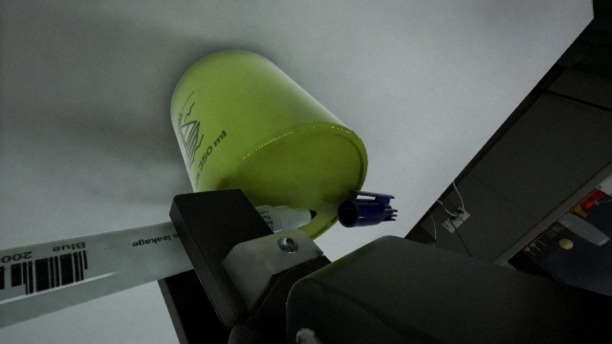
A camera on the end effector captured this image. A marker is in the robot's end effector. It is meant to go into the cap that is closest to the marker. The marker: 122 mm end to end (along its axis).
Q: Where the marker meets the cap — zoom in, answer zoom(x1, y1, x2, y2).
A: zoom(250, 140, 390, 280)
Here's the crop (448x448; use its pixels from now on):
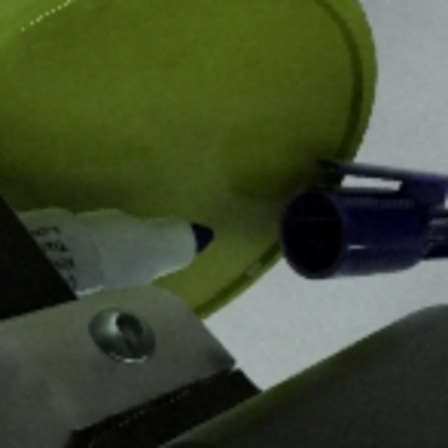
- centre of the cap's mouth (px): (311, 232)
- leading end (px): (211, 234)
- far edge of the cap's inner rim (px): (281, 232)
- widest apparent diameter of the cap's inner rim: 81 px
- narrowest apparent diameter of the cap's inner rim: 61 px
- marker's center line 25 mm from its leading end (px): (82, 264)
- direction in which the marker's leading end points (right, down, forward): [0.67, -0.03, 0.74]
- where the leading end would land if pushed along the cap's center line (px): (312, 231)

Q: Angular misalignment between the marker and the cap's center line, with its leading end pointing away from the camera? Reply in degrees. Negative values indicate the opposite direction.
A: 7

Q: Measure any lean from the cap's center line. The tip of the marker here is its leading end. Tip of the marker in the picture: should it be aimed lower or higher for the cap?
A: lower

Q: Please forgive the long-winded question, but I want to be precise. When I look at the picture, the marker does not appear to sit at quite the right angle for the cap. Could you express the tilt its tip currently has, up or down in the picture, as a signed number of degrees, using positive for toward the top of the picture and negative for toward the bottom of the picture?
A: +8°
